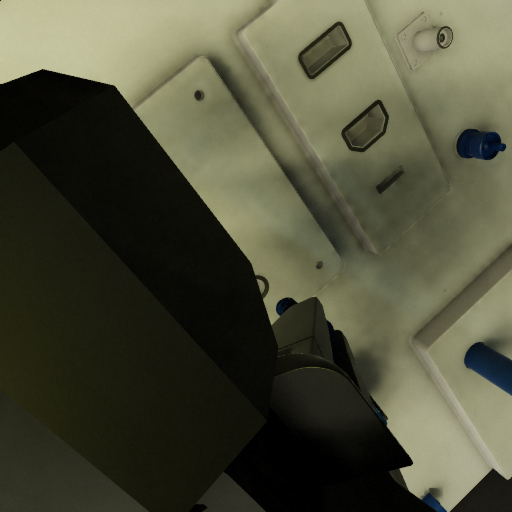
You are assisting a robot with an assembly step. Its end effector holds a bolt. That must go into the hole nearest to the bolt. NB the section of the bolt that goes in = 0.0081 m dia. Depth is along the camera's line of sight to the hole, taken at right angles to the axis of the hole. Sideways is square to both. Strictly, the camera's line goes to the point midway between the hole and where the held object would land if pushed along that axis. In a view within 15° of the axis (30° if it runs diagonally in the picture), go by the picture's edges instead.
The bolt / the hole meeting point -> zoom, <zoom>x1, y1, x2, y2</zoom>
<zoom>220, 230, 320, 330</zoom>
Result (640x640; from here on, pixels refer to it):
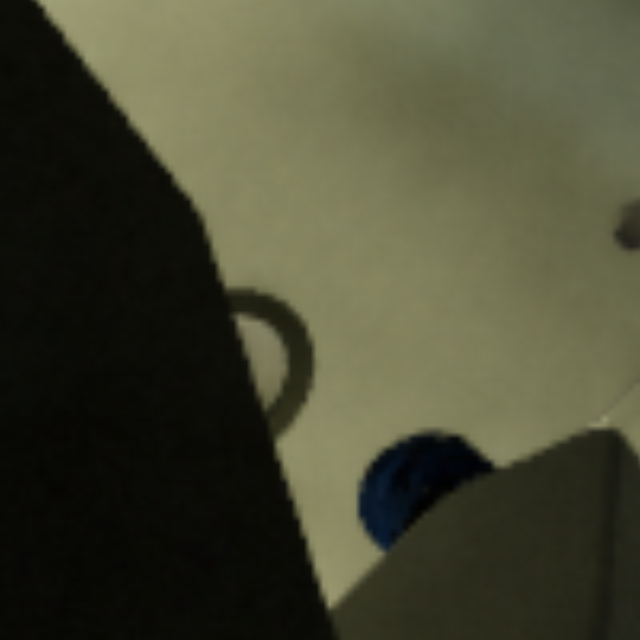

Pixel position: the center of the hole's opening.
x=229, y=377

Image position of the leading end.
x=420, y=492

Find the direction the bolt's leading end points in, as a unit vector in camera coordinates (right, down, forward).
[-0.30, -0.24, 0.92]

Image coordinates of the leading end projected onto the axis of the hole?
x=409, y=552

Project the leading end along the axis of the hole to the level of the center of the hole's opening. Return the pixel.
x=238, y=324
